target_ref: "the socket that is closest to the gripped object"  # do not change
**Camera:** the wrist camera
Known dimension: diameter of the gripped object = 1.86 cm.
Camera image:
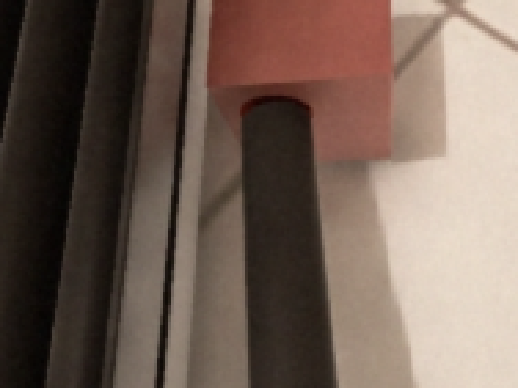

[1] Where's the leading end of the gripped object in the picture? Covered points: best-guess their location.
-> (276, 123)

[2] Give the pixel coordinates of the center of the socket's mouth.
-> (276, 113)

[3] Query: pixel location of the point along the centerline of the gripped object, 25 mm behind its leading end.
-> (281, 205)

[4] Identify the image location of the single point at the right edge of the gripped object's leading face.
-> (312, 122)

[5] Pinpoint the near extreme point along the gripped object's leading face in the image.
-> (276, 100)

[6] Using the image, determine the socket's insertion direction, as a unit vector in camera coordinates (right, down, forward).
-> [0.04, -0.95, 0.30]

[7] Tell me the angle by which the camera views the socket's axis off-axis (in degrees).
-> 63

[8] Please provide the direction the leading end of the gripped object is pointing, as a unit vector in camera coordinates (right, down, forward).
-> [-0.03, -0.87, 0.49]

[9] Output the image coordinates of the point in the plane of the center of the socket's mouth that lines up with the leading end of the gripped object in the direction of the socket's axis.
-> (277, 105)

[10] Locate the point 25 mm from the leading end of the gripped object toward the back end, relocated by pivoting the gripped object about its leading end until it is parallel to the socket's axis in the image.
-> (273, 214)

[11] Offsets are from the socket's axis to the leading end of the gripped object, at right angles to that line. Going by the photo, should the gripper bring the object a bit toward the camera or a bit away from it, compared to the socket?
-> A bit away from the camera, 4.5 mm.

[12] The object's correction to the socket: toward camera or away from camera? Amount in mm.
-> Away from camera, 4.5 mm.

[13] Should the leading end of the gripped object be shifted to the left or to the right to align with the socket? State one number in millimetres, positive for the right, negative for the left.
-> -0.1

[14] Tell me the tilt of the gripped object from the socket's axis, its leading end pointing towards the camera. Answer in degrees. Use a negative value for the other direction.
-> -12

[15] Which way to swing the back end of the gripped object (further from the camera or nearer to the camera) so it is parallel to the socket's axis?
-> Further

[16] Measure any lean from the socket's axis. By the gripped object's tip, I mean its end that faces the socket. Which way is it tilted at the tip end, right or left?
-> left

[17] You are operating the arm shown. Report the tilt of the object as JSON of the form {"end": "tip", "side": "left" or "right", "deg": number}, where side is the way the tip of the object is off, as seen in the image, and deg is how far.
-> {"end": "tip", "side": "left", "deg": 5}
